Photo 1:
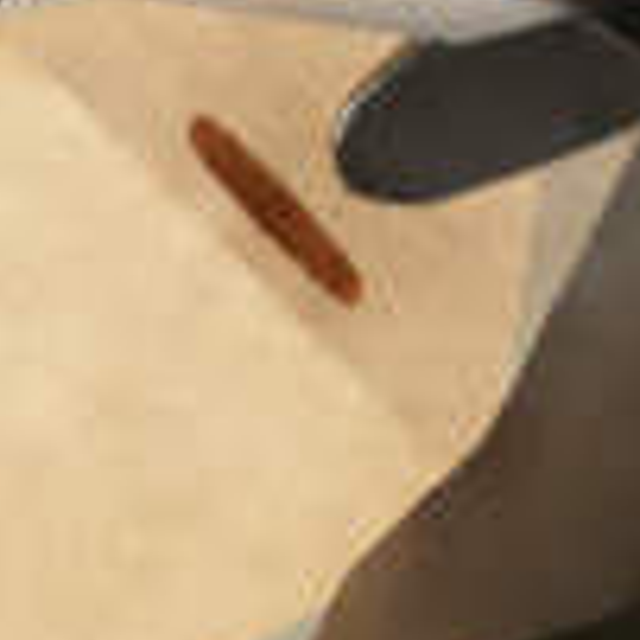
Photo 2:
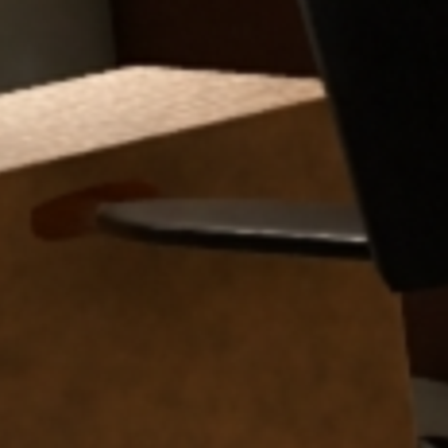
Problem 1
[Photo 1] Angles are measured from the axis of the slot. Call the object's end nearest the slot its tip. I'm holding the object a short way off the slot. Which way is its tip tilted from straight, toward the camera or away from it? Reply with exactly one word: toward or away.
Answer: away
